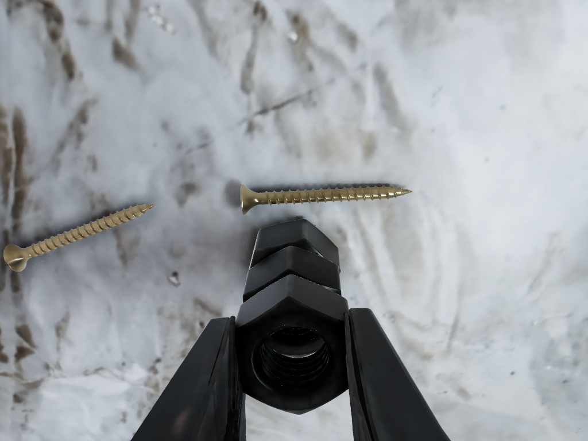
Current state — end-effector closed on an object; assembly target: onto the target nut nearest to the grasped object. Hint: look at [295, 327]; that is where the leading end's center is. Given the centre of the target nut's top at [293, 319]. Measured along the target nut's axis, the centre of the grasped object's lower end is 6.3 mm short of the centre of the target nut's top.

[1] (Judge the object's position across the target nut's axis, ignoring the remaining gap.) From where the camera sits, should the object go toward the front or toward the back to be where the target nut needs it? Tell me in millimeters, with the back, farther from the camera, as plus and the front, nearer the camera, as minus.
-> +3 mm
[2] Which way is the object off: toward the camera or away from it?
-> Toward the camera, 3 mm.
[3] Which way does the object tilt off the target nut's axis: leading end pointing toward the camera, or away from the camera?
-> away
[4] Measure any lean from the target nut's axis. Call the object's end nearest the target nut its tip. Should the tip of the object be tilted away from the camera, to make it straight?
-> No
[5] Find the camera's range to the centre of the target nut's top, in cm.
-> 10.7 cm
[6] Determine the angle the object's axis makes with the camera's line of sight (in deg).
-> 29 degrees
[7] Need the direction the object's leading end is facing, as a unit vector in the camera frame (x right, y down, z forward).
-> [0.03, -0.29, 0.96]
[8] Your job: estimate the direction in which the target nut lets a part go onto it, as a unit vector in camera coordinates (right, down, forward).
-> [0.03, -0.45, 0.89]
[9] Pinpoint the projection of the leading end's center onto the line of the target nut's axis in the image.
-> [292, 338]
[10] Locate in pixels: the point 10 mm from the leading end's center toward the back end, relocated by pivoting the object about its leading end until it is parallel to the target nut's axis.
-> [294, 363]
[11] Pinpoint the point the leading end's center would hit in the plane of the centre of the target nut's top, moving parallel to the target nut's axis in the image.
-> [296, 308]
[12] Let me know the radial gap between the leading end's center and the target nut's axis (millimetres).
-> 3 mm
